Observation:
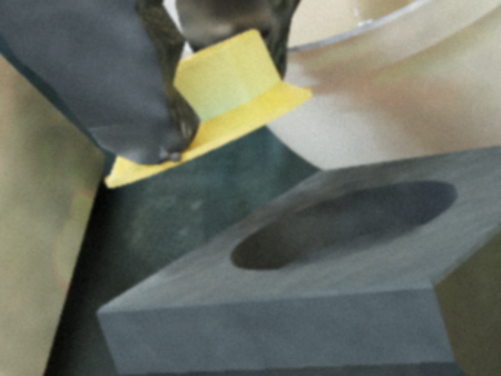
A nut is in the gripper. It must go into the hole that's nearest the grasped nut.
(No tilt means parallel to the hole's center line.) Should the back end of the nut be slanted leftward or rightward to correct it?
It should be slanted rightward.
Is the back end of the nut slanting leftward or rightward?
It slants leftward.
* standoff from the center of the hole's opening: 17 mm
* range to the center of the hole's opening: 21.1 cm
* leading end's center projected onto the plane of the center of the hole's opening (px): [244, 242]
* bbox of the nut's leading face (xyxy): [107, 93, 311, 187]
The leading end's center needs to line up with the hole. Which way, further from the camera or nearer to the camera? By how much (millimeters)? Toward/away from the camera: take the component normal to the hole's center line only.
8 mm nearer
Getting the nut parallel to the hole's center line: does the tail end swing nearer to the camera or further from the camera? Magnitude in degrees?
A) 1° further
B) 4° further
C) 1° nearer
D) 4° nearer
D
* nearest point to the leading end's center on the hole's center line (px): [311, 117]
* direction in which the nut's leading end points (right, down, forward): [0.40, 0.89, 0.21]
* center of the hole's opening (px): [343, 223]
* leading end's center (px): [210, 139]
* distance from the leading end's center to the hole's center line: 17 mm
